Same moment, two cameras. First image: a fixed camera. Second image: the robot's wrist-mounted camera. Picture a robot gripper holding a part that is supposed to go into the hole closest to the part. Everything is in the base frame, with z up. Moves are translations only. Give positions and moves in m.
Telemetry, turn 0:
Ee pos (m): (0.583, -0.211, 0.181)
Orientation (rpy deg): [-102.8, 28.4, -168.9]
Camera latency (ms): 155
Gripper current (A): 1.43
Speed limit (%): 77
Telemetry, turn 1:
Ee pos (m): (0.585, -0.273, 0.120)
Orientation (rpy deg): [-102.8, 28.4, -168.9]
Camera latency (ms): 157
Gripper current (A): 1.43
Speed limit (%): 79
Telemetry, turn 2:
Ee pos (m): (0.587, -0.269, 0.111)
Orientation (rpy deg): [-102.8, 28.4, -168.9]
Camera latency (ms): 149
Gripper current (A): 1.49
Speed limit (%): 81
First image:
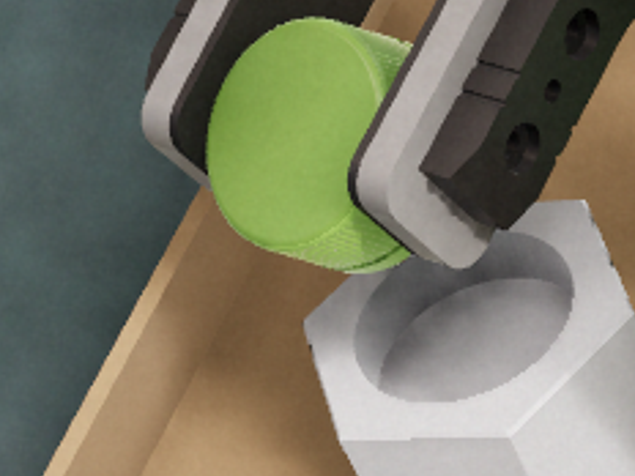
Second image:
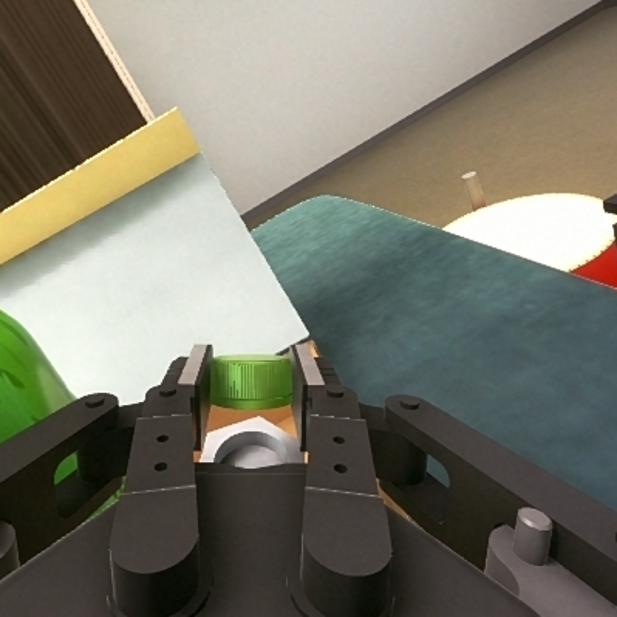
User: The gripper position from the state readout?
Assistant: (0.587, -0.269, 0.111)
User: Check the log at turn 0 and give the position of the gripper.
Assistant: (0.583, -0.211, 0.181)
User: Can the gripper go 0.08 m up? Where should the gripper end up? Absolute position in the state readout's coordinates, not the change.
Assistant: (0.587, -0.269, 0.191)
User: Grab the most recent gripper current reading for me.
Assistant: 1.49 A
